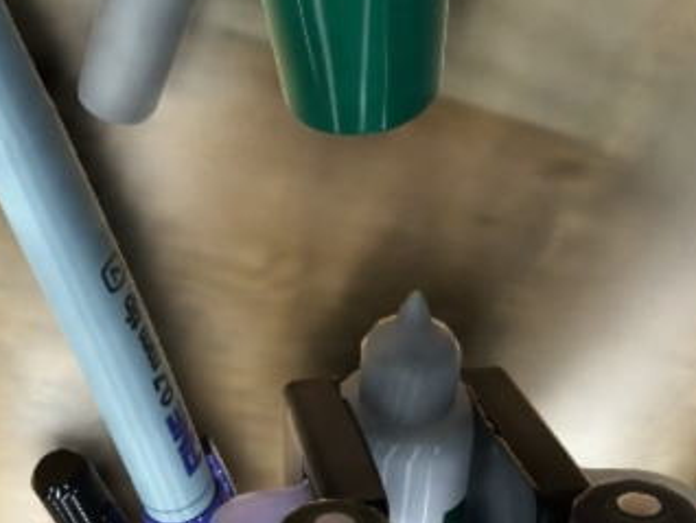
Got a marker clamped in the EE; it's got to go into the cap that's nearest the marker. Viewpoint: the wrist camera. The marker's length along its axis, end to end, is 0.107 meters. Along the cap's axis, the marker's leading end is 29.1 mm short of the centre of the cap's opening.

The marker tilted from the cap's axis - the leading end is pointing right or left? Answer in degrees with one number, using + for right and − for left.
7
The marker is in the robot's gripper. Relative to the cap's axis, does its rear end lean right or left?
Left
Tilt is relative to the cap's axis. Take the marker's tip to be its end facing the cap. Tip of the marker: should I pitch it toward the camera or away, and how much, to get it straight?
Toward, 11°
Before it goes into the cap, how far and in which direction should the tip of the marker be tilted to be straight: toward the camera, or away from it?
11° toward the camera
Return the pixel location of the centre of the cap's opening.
(361, 90)
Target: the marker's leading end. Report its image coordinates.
(416, 293)
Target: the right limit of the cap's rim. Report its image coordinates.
(433, 83)
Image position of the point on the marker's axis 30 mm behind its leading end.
(395, 486)
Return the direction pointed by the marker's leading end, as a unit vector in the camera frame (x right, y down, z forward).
[-0.06, -0.81, -0.59]
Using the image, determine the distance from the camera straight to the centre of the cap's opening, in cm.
13.3 cm
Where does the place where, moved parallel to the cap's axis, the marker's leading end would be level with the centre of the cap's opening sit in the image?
(409, 82)
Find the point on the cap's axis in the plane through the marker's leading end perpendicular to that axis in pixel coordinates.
(375, 299)
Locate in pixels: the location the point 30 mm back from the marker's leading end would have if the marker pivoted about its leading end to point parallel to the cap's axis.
(421, 456)
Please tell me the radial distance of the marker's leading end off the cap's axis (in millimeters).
4.8 mm
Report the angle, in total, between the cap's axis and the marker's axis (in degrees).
13 deg
